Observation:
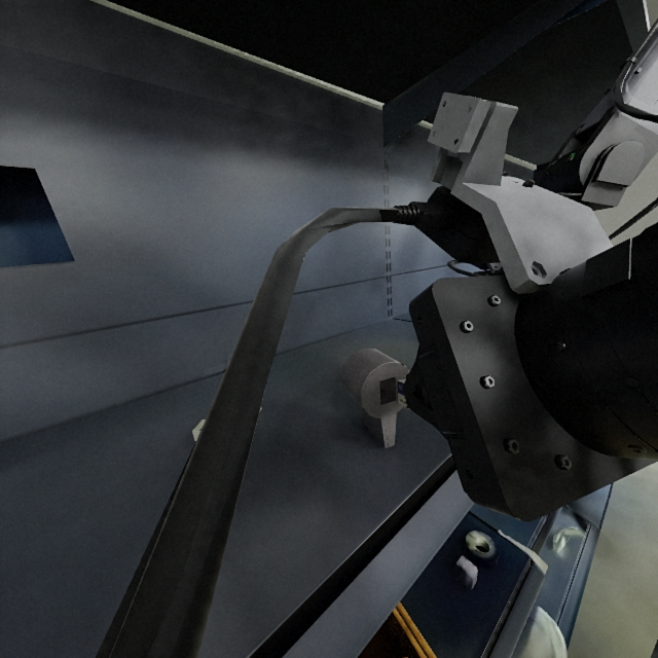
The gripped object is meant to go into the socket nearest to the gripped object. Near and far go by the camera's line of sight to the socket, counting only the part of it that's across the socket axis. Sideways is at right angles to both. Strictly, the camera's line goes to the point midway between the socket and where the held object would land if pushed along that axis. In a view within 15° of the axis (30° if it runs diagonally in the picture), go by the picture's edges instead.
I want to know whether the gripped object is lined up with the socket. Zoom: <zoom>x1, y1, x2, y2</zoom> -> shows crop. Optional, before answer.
<zoom>330, 320, 440, 430</zoom>
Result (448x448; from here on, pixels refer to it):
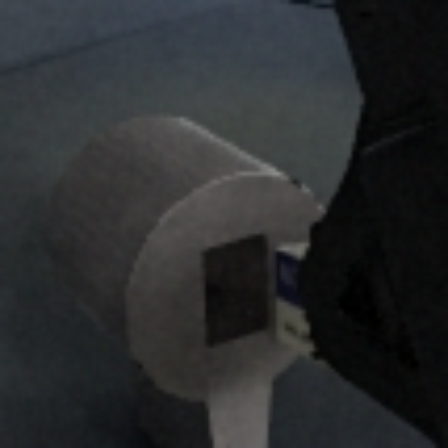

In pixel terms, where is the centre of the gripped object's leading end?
(300, 289)

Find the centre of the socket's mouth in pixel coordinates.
(236, 290)

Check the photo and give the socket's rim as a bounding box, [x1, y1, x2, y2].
[202, 231, 269, 348]

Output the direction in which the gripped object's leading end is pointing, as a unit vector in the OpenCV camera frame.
[-0.32, -0.06, 0.95]

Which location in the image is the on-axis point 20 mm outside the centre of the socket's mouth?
(307, 345)

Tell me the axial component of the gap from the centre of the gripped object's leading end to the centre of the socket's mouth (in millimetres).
4 mm

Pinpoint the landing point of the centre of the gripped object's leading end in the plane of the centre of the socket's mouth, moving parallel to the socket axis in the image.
(286, 279)

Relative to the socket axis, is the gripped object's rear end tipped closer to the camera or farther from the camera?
Closer

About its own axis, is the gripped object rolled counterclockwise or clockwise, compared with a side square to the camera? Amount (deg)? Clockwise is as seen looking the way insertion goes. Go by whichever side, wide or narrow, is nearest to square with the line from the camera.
Counterclockwise, 30°

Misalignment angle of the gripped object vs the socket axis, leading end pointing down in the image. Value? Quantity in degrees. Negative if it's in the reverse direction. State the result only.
6

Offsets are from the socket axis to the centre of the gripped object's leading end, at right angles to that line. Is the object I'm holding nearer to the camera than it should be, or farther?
It's farther than it should be.

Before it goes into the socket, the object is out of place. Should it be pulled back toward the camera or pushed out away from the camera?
Pulled back
